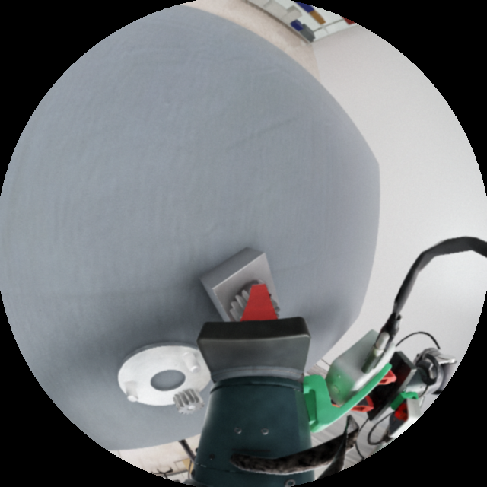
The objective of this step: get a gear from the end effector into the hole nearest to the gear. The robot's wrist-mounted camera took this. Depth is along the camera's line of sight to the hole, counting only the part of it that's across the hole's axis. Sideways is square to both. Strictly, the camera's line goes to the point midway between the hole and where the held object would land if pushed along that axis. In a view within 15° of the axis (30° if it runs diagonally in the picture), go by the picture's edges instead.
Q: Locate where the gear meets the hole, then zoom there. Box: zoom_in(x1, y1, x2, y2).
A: zoom_in(190, 250, 290, 350)
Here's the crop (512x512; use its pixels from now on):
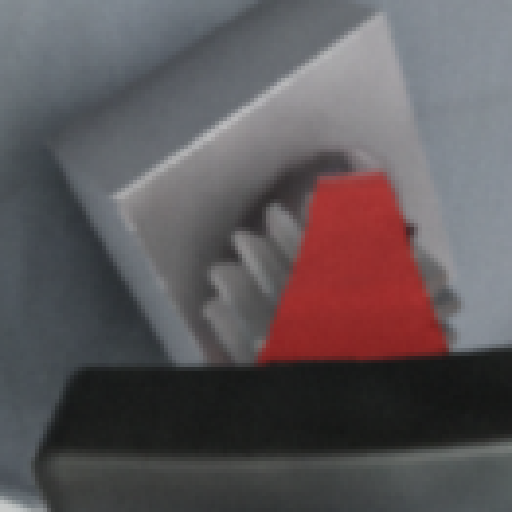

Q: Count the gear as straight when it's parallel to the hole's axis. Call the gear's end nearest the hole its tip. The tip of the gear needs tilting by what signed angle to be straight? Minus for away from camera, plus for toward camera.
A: +9°

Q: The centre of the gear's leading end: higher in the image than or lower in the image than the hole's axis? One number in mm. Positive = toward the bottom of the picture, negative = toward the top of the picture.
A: 6.7

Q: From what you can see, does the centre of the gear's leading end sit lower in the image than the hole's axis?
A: yes

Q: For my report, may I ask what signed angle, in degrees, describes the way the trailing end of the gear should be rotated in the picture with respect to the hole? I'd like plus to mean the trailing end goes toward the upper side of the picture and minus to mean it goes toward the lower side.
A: +11°

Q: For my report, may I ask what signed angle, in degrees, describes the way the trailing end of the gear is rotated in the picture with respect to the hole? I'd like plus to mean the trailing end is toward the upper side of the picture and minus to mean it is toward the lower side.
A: -11°

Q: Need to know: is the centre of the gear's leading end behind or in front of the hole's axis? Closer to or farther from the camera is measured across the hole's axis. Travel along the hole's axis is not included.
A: in front

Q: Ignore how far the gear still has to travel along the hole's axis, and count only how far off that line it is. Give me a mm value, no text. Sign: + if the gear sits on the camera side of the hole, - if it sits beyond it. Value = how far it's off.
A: 8.6

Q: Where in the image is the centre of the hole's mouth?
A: (317, 252)

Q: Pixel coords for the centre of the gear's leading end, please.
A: (305, 282)

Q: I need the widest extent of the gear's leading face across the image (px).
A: 210

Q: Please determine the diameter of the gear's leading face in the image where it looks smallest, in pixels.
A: 157

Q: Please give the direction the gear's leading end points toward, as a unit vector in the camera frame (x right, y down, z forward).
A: [-0.36, -0.22, 0.91]

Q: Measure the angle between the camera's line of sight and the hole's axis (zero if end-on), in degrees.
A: 48

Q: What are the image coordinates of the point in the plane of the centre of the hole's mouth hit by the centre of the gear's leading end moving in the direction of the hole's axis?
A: (276, 262)

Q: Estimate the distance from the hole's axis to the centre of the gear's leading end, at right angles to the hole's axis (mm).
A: 11.0
